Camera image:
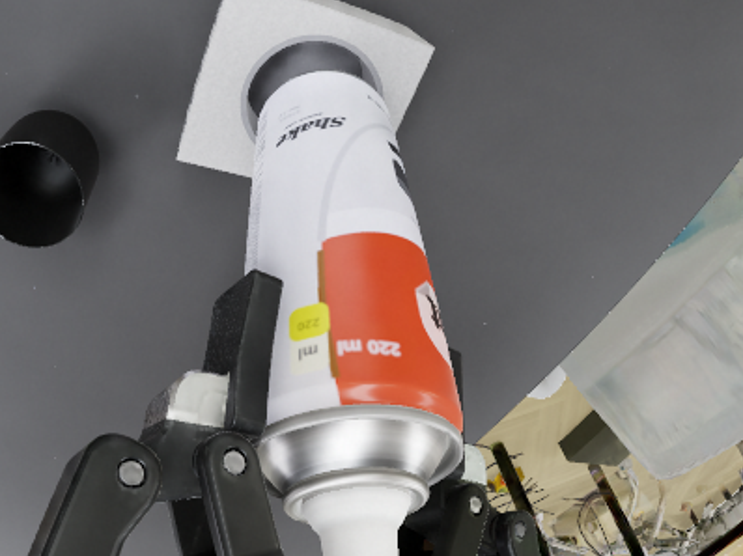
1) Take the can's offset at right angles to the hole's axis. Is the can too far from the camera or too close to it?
Too far from the camera, by 7.9 mm.
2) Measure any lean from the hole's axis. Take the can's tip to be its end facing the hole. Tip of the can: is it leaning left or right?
Right.
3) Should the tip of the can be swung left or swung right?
It should be swung left.
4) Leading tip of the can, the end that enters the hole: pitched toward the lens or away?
Toward the lens
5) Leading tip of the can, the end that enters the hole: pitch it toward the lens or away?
Away
